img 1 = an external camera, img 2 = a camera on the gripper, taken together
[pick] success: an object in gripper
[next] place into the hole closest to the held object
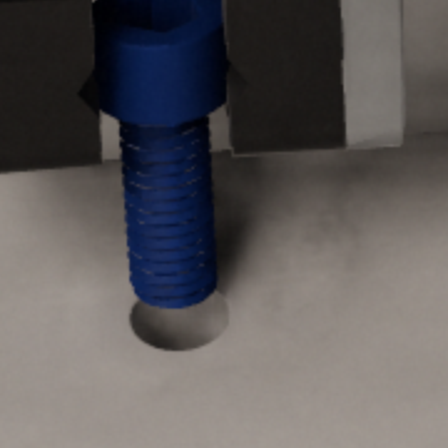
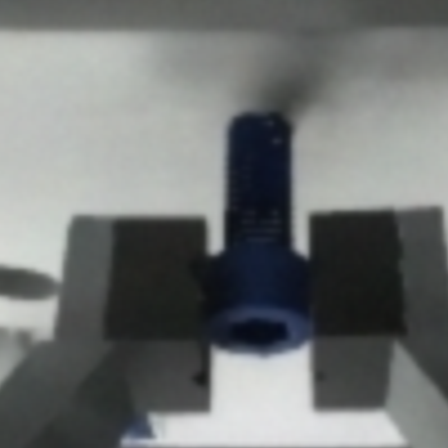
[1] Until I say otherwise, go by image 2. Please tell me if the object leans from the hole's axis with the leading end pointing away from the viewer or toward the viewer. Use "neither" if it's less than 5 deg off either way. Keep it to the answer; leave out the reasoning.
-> away
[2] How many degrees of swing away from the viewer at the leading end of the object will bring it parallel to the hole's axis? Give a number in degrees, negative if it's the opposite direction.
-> -9
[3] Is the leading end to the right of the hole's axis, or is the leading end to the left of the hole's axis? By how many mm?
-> 0.4 mm left
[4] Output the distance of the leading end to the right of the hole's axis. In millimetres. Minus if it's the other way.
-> -0.4
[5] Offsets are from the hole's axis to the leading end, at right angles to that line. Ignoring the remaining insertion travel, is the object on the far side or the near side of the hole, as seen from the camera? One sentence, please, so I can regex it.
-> It is on the near side.
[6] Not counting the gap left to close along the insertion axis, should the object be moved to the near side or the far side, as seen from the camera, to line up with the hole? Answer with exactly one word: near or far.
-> far
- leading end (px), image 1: [174, 284]
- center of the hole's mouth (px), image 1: [179, 315]
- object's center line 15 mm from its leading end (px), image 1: [165, 140]
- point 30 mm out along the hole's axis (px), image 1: [156, 51]
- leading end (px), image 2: [258, 130]
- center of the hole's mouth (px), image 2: [262, 129]
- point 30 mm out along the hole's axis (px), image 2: [257, 359]
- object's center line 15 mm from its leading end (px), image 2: [258, 234]
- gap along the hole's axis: 1.5 mm
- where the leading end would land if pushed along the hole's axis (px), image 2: [259, 119]
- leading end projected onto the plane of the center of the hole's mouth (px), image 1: [175, 296]
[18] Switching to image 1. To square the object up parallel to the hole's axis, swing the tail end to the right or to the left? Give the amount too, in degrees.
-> 1 deg left
